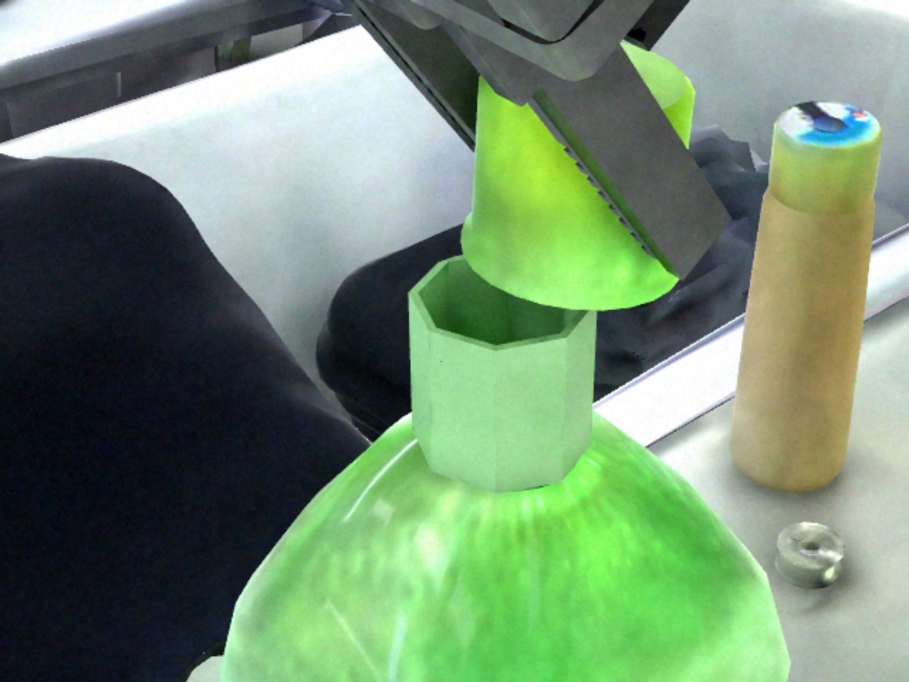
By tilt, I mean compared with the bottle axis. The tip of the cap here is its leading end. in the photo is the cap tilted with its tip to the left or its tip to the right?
left

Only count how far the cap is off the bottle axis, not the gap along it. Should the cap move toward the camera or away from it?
toward

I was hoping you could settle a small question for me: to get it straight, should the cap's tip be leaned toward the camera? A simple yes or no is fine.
No

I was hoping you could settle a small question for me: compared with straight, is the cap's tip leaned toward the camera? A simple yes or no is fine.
Yes

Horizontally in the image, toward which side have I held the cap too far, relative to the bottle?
The right.

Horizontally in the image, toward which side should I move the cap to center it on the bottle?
The left.
